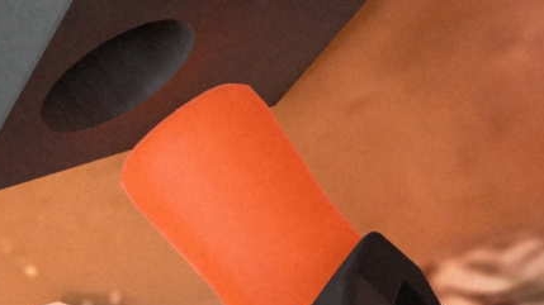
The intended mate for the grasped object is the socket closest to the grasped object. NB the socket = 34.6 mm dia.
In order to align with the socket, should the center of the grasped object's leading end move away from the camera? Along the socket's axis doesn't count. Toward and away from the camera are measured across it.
No
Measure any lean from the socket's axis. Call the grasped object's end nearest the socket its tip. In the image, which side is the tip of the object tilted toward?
Left
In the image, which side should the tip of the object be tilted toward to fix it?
Right
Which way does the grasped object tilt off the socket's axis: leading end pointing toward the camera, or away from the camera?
Toward
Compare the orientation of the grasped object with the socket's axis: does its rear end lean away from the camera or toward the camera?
Away
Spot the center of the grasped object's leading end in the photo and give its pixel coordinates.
(179, 127)
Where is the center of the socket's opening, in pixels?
(120, 78)
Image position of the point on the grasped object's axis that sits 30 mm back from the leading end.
(269, 241)
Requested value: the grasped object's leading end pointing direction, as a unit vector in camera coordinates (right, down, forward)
[-0.62, -0.78, 0.03]
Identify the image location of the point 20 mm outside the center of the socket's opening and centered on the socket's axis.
(175, 159)
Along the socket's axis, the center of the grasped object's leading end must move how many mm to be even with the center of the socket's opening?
11.8 mm
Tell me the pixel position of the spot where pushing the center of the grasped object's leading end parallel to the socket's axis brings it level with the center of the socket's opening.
(147, 81)
